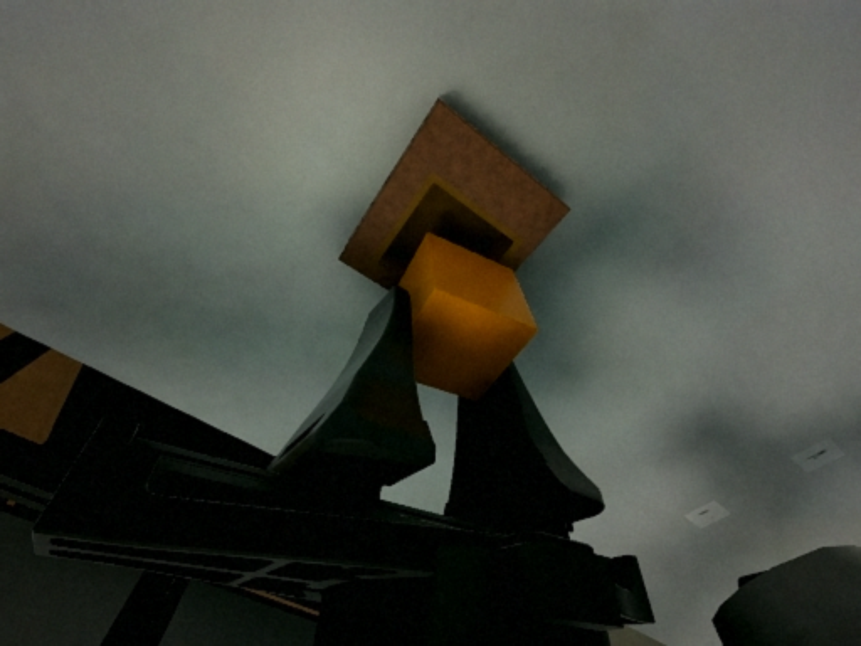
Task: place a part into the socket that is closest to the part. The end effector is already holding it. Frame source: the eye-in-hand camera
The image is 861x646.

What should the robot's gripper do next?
Tilt the part's back end 3° left and 8° towards the camera, pivoting on its leading end. Roll it 8° clockwise, as seen from its back end. Shift the part 14.6 mm towards the camera. Then push it straight in.

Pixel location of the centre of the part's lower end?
(447, 288)

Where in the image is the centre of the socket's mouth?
(444, 252)

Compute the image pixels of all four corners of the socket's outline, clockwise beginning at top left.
(433, 181), (514, 242), (453, 312), (376, 263)

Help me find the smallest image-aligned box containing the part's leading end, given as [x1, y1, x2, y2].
[385, 230, 513, 336]

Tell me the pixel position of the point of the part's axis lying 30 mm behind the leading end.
(455, 334)

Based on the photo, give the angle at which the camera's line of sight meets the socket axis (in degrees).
21°

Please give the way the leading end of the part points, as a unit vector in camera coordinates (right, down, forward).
[-0.06, -0.62, 0.78]

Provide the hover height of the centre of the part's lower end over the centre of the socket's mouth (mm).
4.2 mm

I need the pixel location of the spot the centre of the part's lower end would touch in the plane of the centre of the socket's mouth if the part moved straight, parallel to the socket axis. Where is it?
(447, 284)

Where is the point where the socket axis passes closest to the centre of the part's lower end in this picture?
(444, 256)
